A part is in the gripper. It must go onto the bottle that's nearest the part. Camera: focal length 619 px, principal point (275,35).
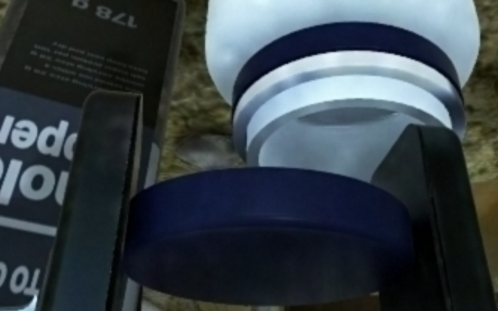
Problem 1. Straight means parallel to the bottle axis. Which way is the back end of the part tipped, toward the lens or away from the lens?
Away from the lens
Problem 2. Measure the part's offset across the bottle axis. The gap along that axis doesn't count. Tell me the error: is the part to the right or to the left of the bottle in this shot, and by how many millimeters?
To the left, 13 millimeters
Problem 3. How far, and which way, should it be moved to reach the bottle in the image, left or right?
13 mm right
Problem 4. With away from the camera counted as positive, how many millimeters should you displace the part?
7 mm
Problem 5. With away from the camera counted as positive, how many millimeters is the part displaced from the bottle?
-7 mm
